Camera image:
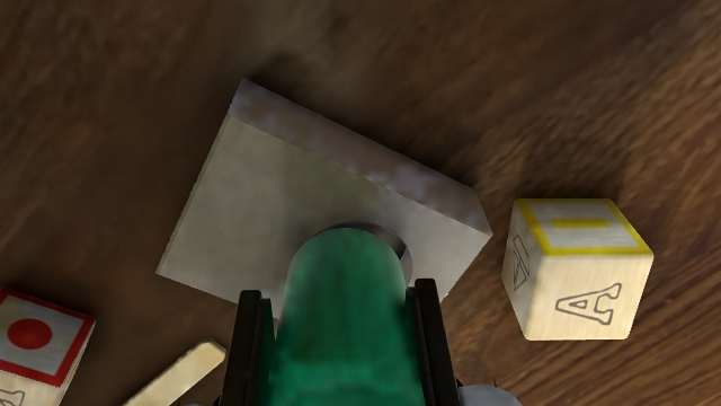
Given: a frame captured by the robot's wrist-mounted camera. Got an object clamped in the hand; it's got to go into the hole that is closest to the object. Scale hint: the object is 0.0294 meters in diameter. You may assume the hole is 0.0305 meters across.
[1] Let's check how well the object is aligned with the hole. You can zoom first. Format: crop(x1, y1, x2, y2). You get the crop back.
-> crop(170, 76, 500, 406)
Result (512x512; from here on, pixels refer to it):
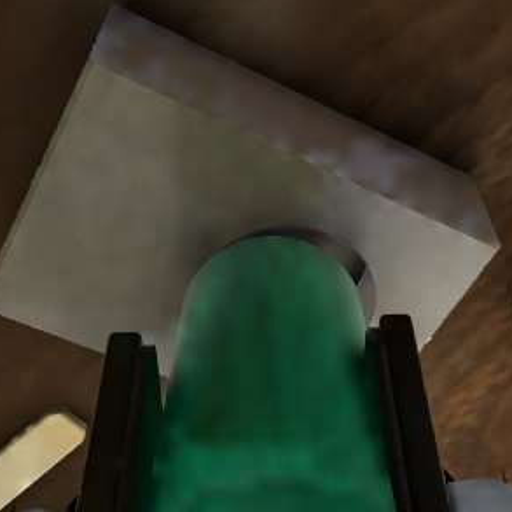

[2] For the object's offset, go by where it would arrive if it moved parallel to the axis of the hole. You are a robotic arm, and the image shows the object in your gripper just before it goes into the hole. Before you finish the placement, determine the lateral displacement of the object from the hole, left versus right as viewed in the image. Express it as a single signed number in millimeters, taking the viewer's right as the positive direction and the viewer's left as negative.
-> -2.5 mm

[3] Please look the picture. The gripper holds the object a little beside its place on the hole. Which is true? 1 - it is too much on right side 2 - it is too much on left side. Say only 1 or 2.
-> 2

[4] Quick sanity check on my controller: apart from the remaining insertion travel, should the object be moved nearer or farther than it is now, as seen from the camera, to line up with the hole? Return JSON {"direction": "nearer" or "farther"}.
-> {"direction": "farther"}

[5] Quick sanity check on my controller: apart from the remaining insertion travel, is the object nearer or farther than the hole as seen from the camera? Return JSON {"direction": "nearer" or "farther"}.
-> {"direction": "nearer"}

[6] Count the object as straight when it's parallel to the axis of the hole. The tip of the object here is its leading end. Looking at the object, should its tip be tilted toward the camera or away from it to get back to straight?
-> toward

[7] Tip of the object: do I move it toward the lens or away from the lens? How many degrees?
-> Toward the lens, 9.2°
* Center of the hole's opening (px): (286, 301)
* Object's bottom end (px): (272, 315)
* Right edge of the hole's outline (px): (376, 298)
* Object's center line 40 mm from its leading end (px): (273, 472)
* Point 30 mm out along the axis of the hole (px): (292, 429)
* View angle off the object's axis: 28.6 degrees
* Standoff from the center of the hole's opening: 5.8 mm
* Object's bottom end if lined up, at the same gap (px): (287, 323)
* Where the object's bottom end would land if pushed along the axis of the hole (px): (271, 294)
